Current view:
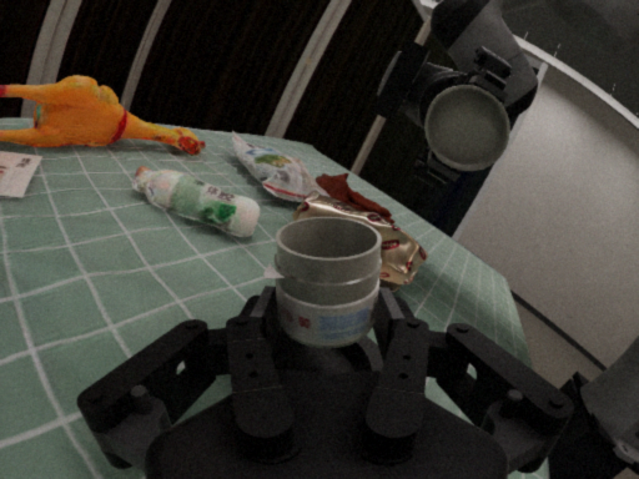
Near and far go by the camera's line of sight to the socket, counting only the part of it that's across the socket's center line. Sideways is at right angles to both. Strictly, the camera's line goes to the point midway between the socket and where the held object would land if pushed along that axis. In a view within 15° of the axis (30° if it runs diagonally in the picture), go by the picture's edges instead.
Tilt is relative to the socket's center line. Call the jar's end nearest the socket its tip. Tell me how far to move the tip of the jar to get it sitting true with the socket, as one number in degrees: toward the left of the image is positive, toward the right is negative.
23°
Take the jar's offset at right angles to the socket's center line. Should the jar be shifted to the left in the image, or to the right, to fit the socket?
It should be shifted to the right.
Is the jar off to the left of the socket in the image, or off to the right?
It's off to the left.
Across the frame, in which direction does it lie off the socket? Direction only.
left
